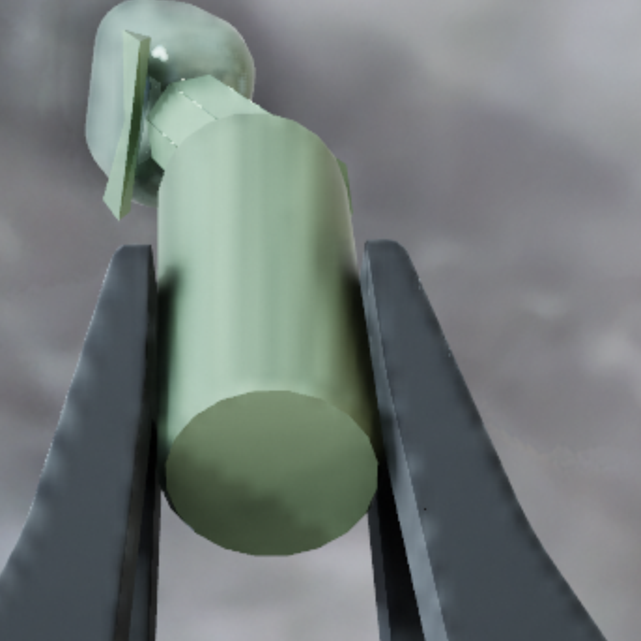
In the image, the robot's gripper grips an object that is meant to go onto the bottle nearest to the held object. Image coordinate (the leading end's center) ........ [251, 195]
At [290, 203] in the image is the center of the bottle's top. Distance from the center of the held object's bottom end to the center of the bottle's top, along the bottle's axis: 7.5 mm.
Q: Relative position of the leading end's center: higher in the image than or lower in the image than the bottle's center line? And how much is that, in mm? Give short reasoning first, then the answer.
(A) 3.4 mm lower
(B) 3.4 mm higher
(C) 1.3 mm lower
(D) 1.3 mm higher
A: Leading end at [251, 195], bottle at [290, 203]
Gap along the axis ≈ 7.5 mm
Pushed straight on, it lands at [232, 178]
Its miss has a component of 27.9 px toward the top of the picture
Scale that way ≈ 8.26 px/mm
Offset = 27.9 / 8.26 = 3.4 mm
=> B
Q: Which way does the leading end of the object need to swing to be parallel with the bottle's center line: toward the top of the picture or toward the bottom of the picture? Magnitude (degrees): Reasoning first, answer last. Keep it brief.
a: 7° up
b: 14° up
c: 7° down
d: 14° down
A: Leading end at [251, 195]
30 mm back along its center line: [262, 353]
If it were straight, that would be at [347, 279]
The difference has a component of 74.9 px toward the bottom of the picture
At about 10.4 px/mm, that's 74.9 / 10.4 = 7.2 mm
Its tail end leans asin(7.2 / 30) = 14° that way, so its leading end points toward the top of the picture
=> d
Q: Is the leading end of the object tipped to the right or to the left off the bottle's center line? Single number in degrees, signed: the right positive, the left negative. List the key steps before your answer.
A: Leading end at [251, 195]
30 mm back along its center line: [262, 353]
If it were straight, that would be at [347, 279]
The difference has a component of 76.7 px to the left
At about 10.5 px/mm, that's 76.7 / 10.5 = 7.3 mm
Its tail end leans asin(7.3 / 30) = 14° that way, so its leading end points to the right
=> 14
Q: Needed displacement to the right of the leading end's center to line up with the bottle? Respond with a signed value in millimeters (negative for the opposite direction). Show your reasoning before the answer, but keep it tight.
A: Leading end at [251, 195], bottle at [290, 203]
Gap along the axis ≈ 7.5 mm
Pushed straight on, it lands at [232, 178]
Its miss has a component of 58.2 px to the left
Scale that way ≈ 8.21 px/mm
Offset = 58.2 / 8.21 = 7.1 mm
=> 7.1
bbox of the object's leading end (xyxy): [159, 112, 344, 273]
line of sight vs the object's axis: 29°
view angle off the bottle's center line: 24°
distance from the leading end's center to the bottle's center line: 7.8 mm
